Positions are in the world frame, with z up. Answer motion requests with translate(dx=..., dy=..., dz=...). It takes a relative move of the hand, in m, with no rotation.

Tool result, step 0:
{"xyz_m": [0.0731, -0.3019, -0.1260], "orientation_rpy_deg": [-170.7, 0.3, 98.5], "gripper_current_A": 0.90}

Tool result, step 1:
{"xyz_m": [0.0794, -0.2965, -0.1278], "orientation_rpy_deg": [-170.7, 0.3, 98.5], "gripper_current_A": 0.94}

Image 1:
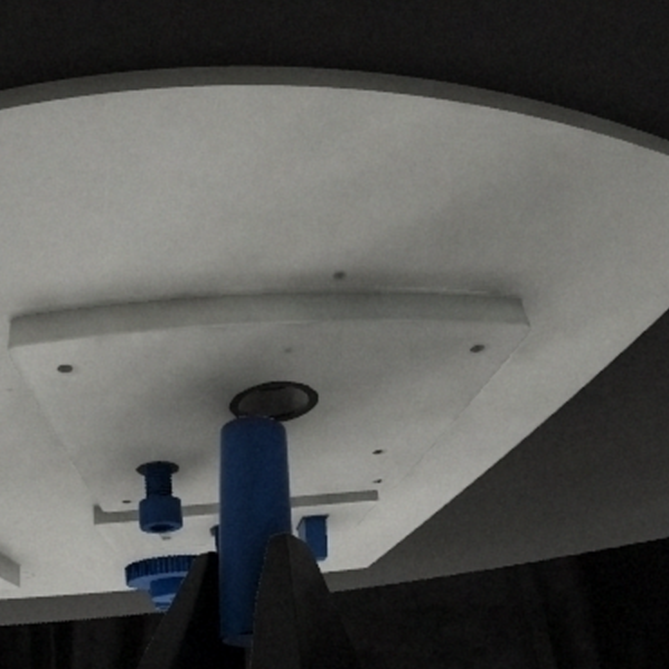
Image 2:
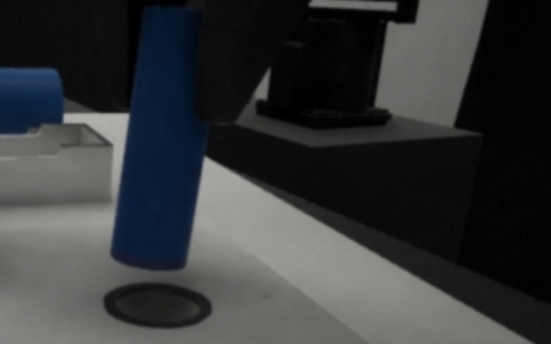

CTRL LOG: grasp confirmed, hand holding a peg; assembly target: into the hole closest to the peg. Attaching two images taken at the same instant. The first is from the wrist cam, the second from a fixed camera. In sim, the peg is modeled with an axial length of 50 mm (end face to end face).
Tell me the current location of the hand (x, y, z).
[0.0794, -0.2965, -0.1278]
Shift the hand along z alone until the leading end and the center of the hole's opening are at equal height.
translate(dx=0.0000, dy=0.0000, dz=-0.0071)
